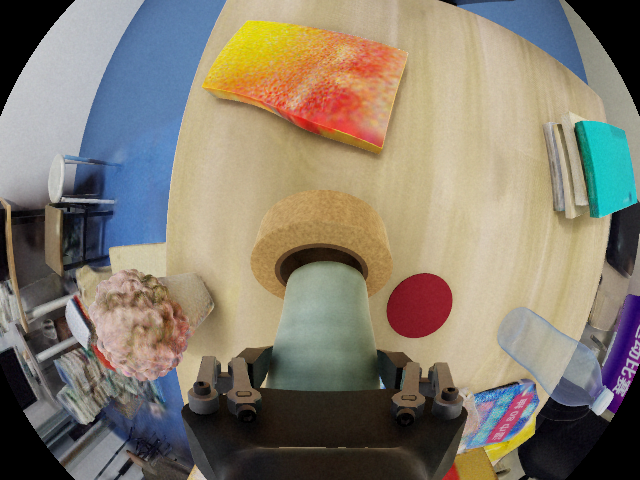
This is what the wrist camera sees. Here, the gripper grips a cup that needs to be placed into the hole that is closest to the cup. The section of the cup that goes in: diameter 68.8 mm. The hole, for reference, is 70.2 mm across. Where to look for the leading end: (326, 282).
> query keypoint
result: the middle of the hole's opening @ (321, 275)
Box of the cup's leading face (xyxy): [290, 259, 362, 299]
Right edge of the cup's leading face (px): (362, 282)
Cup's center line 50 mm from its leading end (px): (325, 337)
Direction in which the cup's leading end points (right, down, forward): [0.04, -0.73, 0.69]
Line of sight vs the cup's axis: 57 deg
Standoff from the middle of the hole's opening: 0.25 cm
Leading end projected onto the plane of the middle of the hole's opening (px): (326, 279)
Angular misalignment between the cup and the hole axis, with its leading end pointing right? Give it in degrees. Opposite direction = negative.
0
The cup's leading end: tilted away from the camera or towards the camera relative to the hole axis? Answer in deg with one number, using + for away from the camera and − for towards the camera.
-1
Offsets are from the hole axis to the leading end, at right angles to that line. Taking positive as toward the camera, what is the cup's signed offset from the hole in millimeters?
-7.0 mm
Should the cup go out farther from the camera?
No
